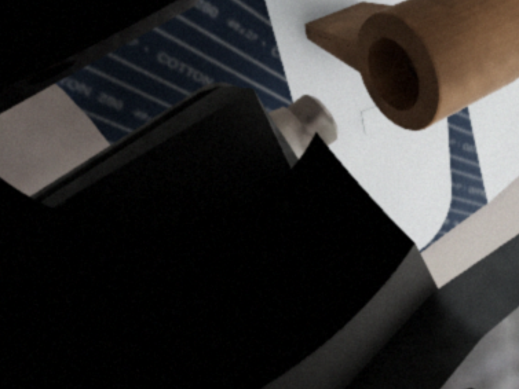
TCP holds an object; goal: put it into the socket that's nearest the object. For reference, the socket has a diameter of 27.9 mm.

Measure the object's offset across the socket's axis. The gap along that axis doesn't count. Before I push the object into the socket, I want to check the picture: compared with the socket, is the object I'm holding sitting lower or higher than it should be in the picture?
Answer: lower

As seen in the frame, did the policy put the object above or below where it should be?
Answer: Below

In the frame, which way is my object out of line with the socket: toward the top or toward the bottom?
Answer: bottom

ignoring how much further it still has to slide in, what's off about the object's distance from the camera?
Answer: it's too far

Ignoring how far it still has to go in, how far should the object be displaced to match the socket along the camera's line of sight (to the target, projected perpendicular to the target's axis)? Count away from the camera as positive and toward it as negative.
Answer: -18 mm

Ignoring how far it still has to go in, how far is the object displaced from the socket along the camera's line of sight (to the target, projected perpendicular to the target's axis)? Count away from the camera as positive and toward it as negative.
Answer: +18 mm

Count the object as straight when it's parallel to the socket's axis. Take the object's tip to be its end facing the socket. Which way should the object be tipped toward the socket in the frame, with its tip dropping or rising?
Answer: dropping
